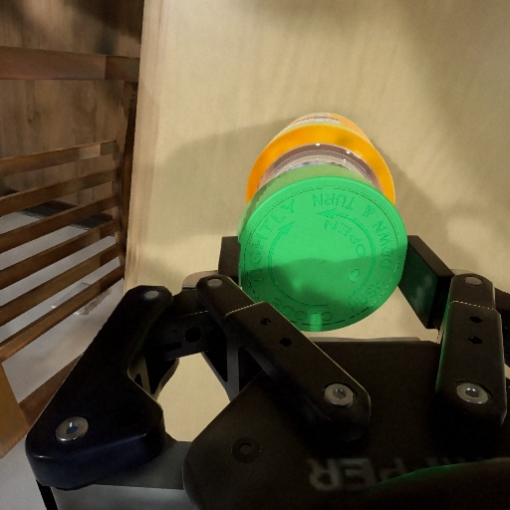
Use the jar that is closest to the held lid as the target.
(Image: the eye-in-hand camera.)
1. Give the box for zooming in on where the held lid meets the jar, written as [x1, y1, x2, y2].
[160, 140, 410, 390]
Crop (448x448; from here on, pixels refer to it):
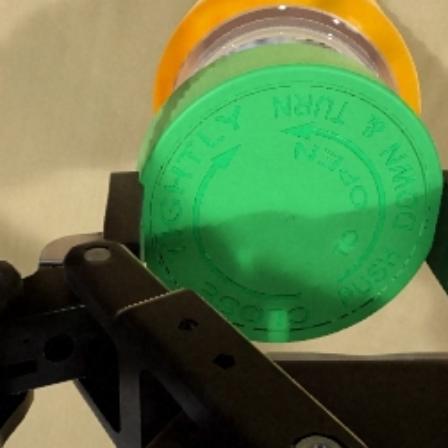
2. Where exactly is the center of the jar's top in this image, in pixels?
(280,146)
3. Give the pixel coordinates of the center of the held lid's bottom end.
(276,184)
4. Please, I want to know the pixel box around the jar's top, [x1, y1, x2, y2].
[175, 37, 392, 241]
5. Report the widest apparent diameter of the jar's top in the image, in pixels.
217 px
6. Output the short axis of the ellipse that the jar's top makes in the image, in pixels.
204 px
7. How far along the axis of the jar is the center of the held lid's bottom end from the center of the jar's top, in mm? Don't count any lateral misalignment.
30.1 mm
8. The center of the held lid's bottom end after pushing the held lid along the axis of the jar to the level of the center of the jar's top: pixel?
(280,146)
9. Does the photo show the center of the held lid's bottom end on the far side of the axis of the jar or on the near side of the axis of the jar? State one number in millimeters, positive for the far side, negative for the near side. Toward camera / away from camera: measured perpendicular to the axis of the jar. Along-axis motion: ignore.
0.1
